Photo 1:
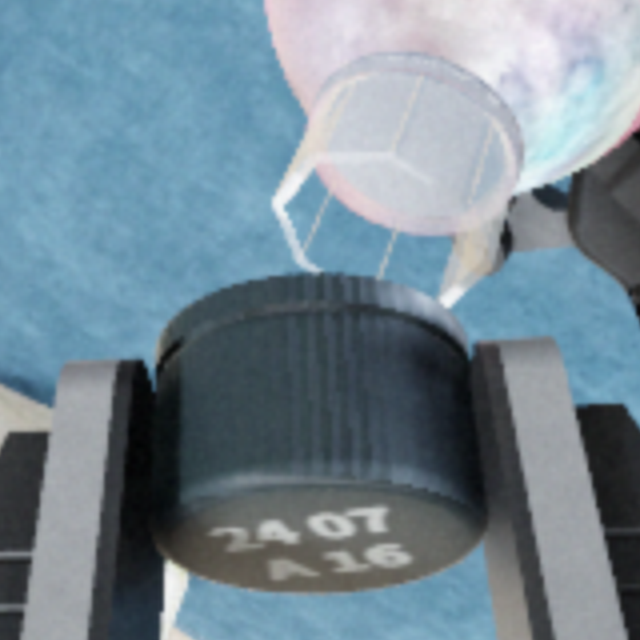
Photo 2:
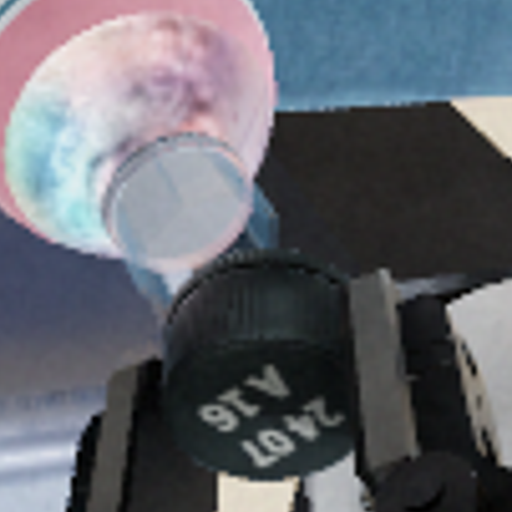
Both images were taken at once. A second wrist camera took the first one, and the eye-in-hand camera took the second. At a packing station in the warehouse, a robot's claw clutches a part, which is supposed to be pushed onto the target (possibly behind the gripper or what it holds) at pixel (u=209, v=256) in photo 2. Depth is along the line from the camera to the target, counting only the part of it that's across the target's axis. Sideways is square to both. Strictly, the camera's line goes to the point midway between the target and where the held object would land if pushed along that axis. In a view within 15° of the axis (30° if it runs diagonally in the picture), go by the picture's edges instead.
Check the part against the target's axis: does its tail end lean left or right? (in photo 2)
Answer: left
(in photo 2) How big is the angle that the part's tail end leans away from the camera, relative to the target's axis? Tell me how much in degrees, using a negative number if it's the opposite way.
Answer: -9.9
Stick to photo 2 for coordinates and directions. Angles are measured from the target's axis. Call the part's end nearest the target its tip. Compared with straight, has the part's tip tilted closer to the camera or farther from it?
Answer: Farther from the camera.
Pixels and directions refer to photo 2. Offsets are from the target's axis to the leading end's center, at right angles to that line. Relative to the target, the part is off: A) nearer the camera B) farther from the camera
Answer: B
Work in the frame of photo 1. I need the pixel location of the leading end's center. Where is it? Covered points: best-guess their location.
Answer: (310, 354)
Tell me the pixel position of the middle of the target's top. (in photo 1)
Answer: (379, 234)
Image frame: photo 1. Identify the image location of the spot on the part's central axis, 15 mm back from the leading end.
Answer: (317, 505)
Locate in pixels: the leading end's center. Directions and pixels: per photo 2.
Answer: (268, 328)
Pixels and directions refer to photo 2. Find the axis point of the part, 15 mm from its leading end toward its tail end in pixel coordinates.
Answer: (268, 398)
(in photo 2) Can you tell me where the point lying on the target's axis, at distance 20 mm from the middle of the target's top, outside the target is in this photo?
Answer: (255, 333)
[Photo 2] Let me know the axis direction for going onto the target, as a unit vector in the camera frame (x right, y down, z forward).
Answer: [-0.38, -0.45, 0.81]
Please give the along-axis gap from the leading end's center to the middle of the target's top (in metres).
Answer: 0.019 m
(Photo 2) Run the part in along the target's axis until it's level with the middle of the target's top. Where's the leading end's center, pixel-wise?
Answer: (223, 254)
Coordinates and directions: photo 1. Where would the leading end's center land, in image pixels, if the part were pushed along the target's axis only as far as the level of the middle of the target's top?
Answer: (362, 222)
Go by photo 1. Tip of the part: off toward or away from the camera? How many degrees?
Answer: Toward, 6.2°
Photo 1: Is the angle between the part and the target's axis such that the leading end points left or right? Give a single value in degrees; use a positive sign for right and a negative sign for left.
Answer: -21.5
